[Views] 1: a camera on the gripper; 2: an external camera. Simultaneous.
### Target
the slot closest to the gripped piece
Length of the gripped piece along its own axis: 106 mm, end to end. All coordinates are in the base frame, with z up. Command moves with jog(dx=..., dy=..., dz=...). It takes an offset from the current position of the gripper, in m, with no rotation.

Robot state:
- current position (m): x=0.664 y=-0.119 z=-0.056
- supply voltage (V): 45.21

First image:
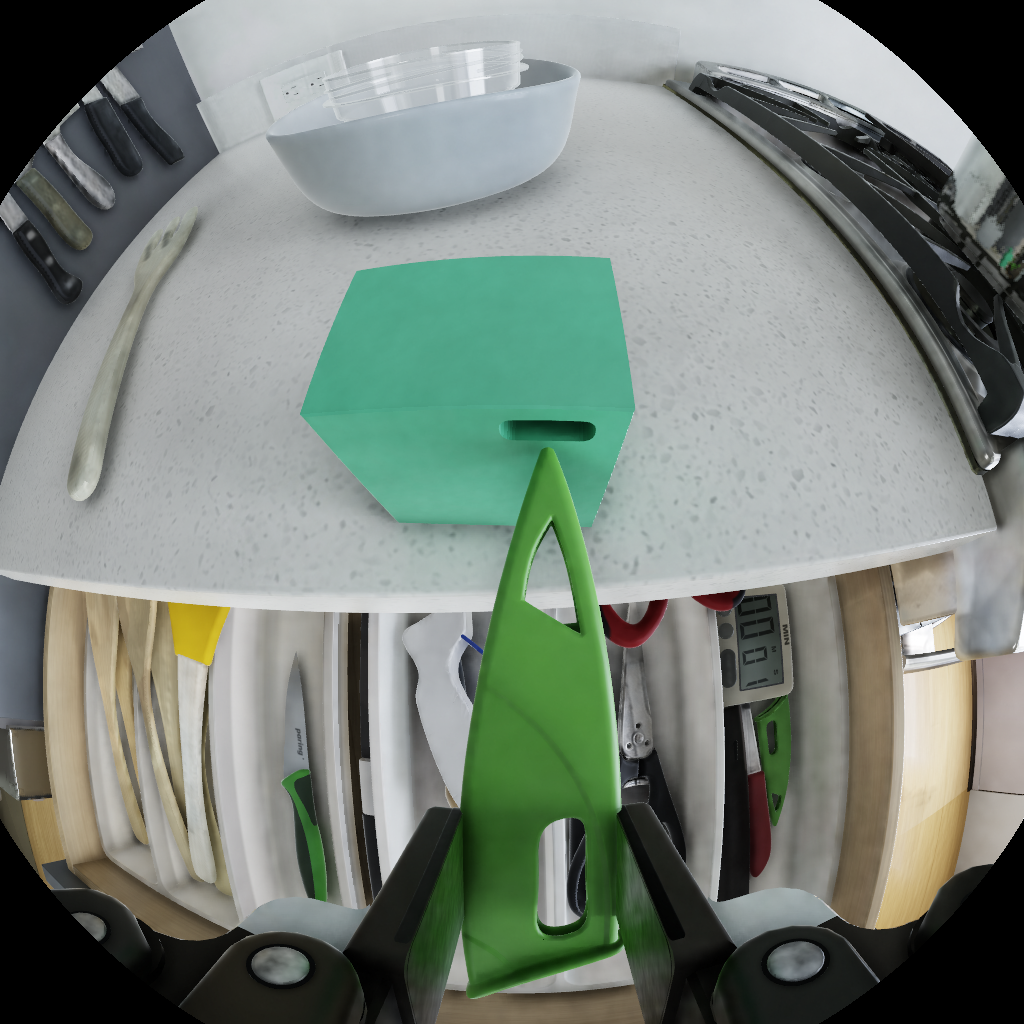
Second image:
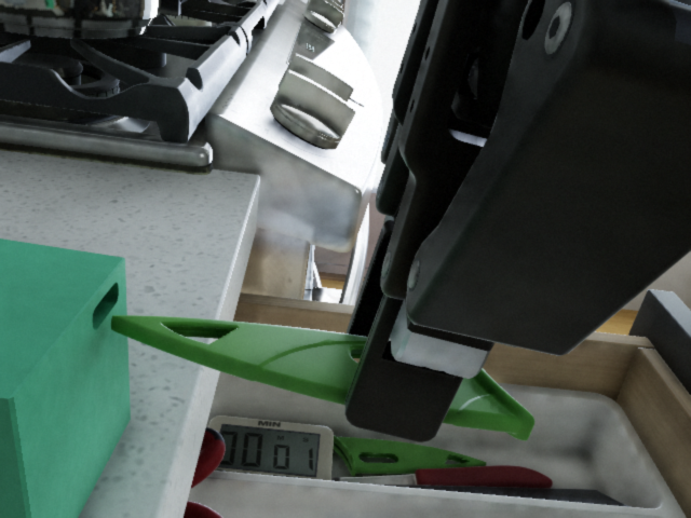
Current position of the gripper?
x=0.664 y=-0.119 z=-0.056

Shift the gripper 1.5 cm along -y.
jog(dx=0.000, dy=-0.015, dz=0.000)

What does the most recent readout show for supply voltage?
45.21 V
